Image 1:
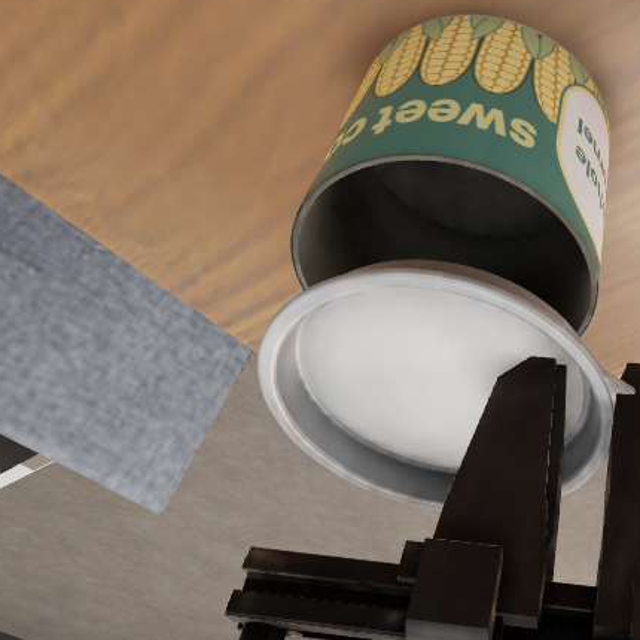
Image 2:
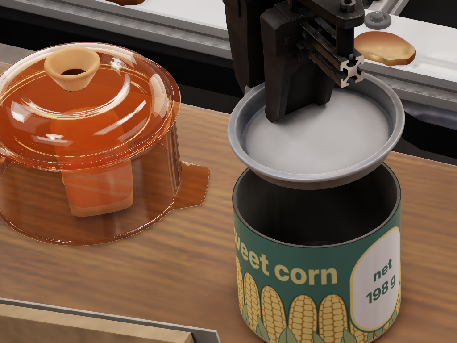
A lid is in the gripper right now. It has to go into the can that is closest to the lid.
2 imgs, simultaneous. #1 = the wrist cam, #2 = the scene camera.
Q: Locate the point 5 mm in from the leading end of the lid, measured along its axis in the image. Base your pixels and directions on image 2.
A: (316, 128)

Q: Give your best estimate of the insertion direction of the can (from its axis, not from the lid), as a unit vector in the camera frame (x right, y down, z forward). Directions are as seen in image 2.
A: [0.05, 0.79, 0.61]

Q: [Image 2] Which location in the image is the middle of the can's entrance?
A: (316, 194)

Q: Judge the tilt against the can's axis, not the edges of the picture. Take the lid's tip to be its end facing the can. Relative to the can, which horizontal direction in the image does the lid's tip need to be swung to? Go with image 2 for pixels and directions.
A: Left

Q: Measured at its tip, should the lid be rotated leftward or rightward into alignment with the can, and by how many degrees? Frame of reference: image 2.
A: Leftward, 4°

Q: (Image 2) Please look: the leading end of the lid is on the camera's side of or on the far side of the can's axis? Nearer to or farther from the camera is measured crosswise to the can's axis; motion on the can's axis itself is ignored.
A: far side

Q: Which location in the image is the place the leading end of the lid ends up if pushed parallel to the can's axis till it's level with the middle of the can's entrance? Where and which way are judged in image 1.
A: (465, 294)

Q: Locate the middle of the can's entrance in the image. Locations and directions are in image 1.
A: (444, 281)

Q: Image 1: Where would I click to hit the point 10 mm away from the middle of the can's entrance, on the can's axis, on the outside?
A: (435, 316)

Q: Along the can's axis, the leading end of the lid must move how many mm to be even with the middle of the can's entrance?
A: 23 mm

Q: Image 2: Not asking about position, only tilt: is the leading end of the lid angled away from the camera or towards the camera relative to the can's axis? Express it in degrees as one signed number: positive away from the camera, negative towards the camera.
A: 3

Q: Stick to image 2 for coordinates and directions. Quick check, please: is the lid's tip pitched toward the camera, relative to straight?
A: No

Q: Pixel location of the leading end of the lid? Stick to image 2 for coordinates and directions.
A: (317, 138)

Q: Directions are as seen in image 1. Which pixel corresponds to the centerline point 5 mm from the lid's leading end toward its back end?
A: (439, 398)

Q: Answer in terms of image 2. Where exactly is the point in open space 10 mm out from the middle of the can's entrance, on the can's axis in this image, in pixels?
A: (315, 173)

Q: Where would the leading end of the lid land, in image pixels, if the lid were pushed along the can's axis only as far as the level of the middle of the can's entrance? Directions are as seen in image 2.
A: (318, 185)

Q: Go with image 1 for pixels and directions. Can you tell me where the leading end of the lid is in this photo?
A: (445, 378)

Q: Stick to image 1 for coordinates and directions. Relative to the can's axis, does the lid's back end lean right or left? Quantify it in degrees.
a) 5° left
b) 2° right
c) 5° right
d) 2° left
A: d

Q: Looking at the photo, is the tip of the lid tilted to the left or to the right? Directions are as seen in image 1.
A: To the right.
